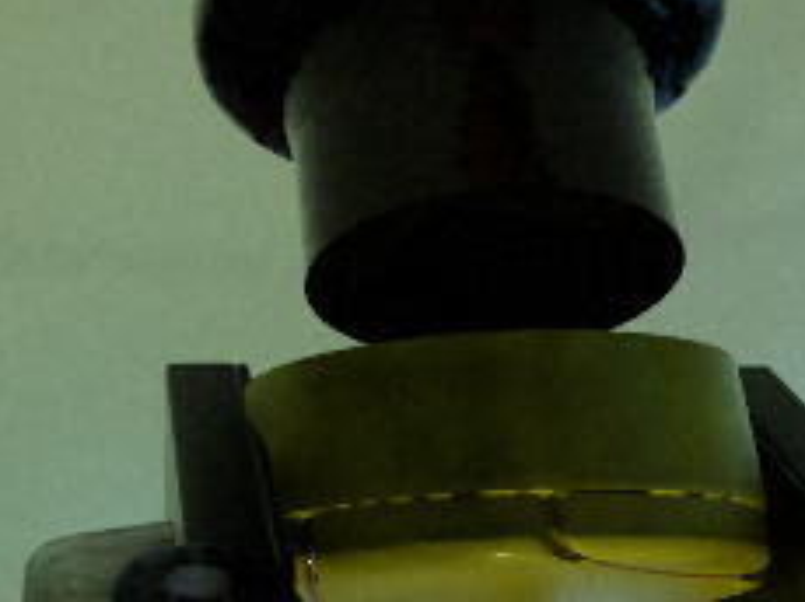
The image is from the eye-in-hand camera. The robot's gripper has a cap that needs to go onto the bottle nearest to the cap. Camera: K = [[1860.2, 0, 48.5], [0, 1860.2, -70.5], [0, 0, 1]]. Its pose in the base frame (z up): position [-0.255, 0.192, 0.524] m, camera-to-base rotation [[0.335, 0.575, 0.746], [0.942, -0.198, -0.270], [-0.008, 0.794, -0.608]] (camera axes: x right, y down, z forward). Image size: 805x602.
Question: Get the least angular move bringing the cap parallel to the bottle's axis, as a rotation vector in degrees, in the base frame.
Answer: [-3, -12, 0]

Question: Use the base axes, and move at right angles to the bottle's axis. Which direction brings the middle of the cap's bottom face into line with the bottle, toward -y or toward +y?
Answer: +y

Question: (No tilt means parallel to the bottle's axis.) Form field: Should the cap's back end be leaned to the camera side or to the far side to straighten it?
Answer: The back end should be leaned 13° to the camera side.

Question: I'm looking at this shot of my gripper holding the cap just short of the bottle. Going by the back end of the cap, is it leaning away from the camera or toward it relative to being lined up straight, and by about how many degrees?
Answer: Away from the camera, 13°

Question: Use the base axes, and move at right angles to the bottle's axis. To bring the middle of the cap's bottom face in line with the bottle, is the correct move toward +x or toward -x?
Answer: +x

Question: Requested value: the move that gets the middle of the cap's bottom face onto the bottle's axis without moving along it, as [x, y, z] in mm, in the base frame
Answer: [2.6, 1.6, 0.0]

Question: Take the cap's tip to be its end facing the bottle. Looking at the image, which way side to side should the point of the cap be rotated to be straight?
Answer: Left

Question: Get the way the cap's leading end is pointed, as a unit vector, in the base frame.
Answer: [-0.22, 0.05, -0.97]

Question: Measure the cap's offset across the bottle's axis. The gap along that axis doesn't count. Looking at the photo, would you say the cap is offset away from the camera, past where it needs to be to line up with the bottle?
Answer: No

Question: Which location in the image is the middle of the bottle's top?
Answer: (491, 278)

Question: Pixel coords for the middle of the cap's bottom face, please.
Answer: (484, 383)

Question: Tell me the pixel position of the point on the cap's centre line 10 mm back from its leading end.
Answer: (498, 509)

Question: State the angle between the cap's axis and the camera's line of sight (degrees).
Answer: 79°

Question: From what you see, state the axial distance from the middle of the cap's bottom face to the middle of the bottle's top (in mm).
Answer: 10.5 mm

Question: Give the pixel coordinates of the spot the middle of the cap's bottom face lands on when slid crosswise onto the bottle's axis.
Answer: (509, 393)

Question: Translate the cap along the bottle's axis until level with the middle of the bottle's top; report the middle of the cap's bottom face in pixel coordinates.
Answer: (468, 267)
